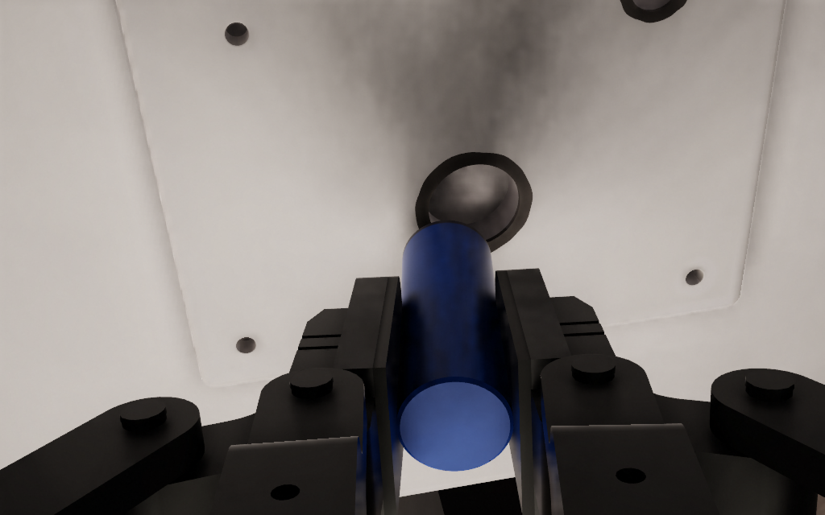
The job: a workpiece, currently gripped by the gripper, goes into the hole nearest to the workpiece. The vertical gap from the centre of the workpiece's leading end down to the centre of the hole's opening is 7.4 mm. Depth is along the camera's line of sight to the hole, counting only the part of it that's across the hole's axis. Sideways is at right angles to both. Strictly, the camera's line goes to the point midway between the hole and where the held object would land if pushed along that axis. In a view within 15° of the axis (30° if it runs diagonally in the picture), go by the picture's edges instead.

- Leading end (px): [446, 259]
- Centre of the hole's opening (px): [474, 206]
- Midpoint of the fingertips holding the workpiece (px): [450, 348]
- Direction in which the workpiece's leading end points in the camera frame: [0.01, -0.46, 0.89]
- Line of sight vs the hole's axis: 33°
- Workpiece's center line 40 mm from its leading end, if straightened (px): [502, 404]
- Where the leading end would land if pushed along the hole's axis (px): [438, 238]
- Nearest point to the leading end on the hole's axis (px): [484, 226]

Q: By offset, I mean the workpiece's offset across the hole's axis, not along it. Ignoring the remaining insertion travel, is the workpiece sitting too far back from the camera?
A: Yes.

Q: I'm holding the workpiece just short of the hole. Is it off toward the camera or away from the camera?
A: It's off away from the camera.

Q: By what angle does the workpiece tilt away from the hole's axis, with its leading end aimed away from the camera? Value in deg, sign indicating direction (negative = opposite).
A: 8

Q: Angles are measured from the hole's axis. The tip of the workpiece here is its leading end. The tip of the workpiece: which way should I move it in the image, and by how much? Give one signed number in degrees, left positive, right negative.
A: 8°
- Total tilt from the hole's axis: 12°
